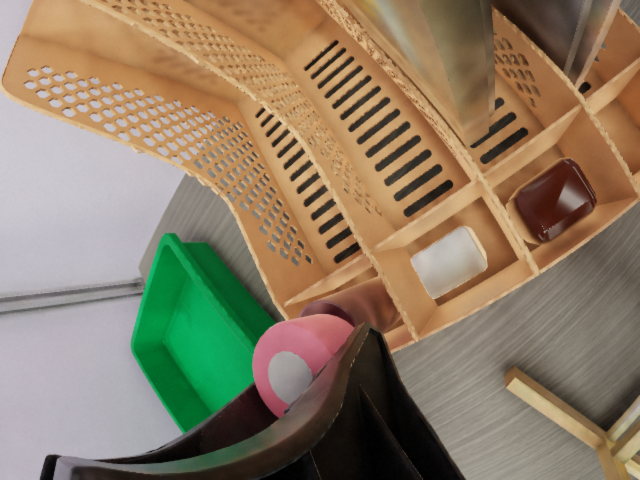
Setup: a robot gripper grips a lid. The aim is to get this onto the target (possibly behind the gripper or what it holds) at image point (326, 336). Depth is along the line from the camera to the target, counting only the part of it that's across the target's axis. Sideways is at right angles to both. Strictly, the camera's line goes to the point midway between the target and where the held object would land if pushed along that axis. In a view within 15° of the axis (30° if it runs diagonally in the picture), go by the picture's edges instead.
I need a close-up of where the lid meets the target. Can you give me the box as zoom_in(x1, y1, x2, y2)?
zoom_in(240, 240, 470, 470)
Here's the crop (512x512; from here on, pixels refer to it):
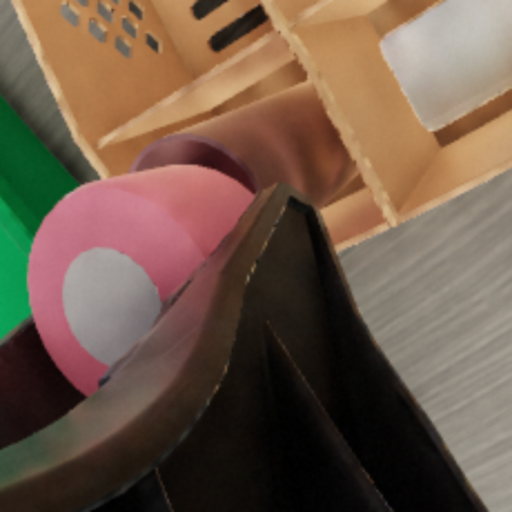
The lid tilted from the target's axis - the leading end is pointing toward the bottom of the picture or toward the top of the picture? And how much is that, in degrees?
Down, 7°
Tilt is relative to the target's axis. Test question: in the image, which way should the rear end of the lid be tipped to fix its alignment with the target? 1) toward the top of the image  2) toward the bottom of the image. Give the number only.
2
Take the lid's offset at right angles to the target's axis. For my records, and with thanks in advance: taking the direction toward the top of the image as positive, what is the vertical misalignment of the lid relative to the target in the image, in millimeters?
-11 mm
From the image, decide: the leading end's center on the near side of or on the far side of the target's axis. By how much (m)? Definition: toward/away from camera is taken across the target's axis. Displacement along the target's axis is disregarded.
Near side, 0.014 m
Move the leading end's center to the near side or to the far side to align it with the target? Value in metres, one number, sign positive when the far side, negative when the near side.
0.014
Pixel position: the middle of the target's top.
(191, 214)
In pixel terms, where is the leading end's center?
(190, 274)
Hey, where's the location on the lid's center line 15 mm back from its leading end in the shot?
(146, 294)
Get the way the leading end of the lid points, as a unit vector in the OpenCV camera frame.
[0.55, 0.08, 0.83]
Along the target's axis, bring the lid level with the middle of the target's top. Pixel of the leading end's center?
(258, 223)
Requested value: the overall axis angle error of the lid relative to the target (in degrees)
7°
